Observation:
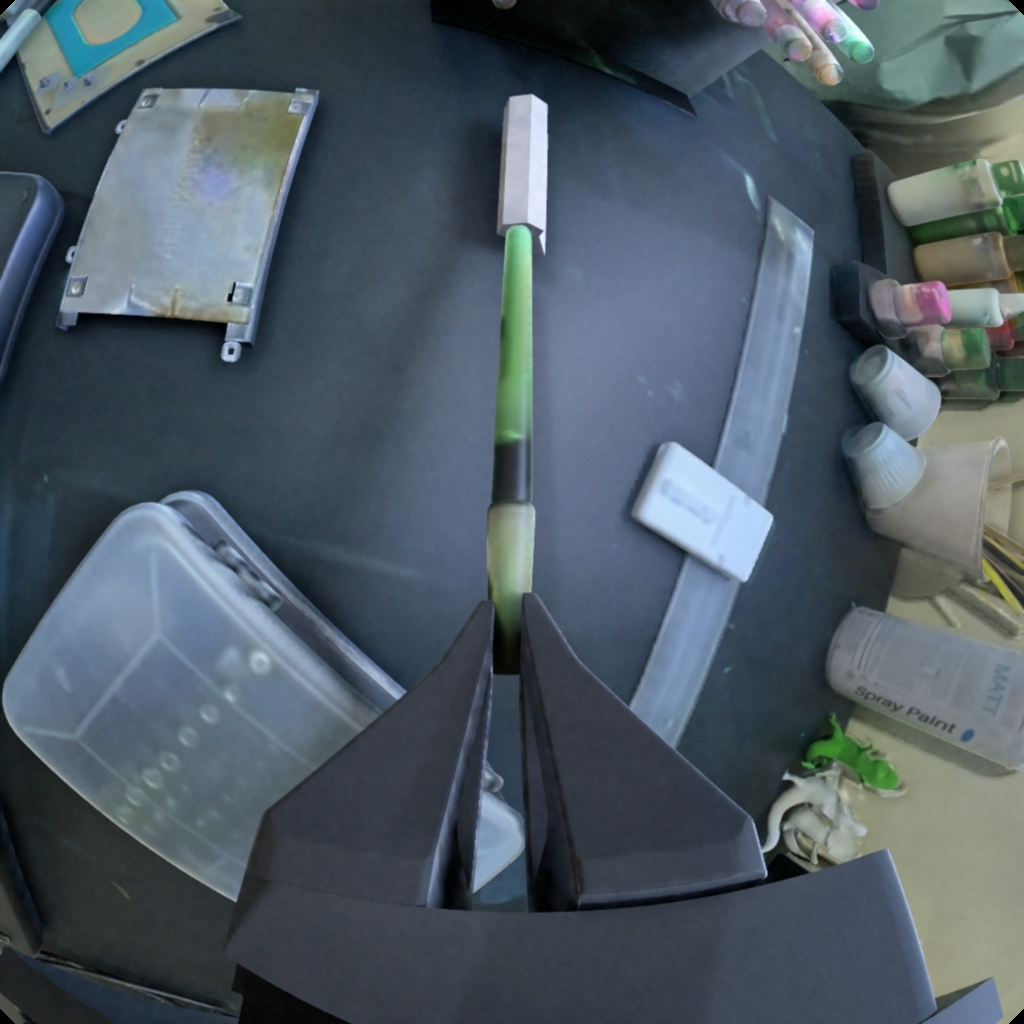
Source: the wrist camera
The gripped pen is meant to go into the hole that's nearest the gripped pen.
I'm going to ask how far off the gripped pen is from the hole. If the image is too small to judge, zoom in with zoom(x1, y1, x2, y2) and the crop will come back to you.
zoom(430, 170, 600, 340)
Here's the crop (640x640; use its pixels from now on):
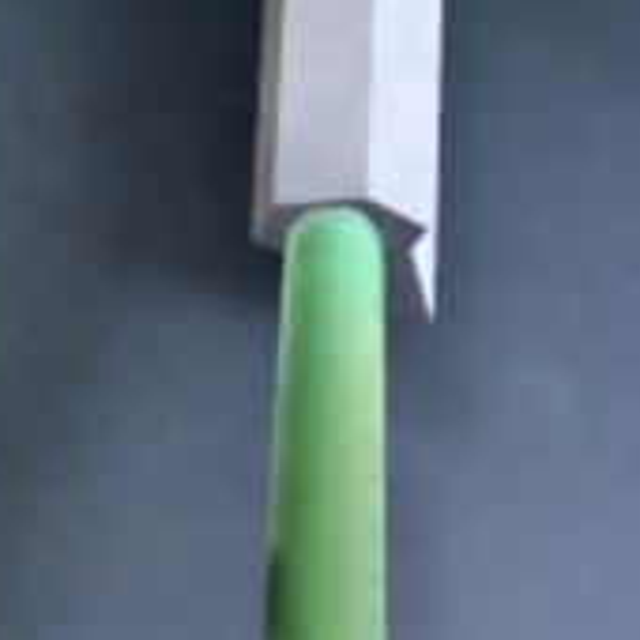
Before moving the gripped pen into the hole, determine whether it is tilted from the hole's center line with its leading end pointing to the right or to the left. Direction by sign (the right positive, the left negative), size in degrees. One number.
0
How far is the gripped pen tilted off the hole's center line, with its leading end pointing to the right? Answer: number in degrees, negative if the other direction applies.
0
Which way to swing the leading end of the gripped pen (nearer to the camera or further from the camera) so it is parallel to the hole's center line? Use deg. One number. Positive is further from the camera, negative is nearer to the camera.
-20
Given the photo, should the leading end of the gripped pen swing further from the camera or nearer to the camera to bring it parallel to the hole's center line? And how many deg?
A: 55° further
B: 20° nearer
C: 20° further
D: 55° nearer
B
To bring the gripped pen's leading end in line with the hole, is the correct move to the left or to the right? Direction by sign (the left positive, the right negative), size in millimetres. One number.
-1
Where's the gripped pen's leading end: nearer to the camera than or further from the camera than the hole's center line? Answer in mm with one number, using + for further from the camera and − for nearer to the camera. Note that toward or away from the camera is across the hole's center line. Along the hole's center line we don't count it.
-8
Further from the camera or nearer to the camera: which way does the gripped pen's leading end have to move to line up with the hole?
Further
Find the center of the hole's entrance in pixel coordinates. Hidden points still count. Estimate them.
(340, 234)
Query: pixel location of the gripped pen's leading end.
(334, 228)
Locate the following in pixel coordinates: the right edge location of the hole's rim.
(393, 236)
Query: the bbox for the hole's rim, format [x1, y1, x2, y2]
[289, 212, 392, 255]
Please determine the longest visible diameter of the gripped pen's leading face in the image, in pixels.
88
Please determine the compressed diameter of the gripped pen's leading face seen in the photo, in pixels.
59
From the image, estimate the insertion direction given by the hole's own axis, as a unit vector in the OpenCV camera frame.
[0.04, -0.99, -0.11]
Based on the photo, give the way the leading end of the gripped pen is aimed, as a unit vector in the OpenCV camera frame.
[0.03, -0.97, 0.23]
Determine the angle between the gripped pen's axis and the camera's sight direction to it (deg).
44
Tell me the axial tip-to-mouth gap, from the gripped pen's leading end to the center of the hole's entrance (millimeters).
4
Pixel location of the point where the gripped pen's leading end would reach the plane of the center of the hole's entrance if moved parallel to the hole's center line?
(336, 194)
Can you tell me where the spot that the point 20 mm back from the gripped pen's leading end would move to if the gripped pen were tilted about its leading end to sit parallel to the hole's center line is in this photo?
(326, 438)
